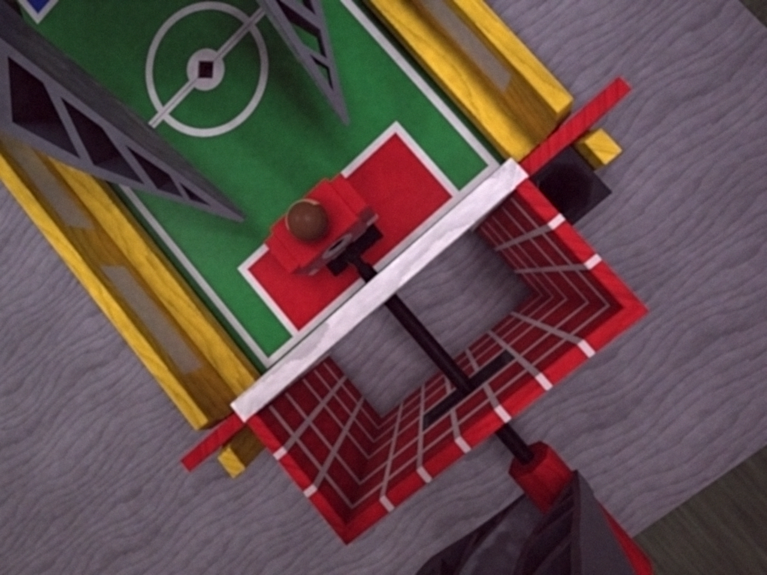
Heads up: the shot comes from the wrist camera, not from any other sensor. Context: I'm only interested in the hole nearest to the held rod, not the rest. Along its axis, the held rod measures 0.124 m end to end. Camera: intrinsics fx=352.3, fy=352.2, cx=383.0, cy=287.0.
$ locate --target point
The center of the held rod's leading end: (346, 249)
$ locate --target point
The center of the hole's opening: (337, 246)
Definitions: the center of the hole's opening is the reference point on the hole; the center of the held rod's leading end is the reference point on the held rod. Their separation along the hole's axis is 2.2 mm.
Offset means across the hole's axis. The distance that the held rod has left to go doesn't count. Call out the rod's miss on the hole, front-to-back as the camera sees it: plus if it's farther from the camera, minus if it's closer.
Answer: +2.3 mm
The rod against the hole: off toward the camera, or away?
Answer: away
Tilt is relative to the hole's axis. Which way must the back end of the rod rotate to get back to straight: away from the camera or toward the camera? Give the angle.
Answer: Away from the camera, 4°
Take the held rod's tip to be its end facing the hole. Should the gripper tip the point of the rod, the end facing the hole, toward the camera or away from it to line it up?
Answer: Toward the camera
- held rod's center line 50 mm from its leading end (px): (450, 368)
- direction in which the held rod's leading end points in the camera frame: [-0.65, -0.75, 0.13]
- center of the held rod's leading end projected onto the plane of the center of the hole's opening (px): (342, 243)
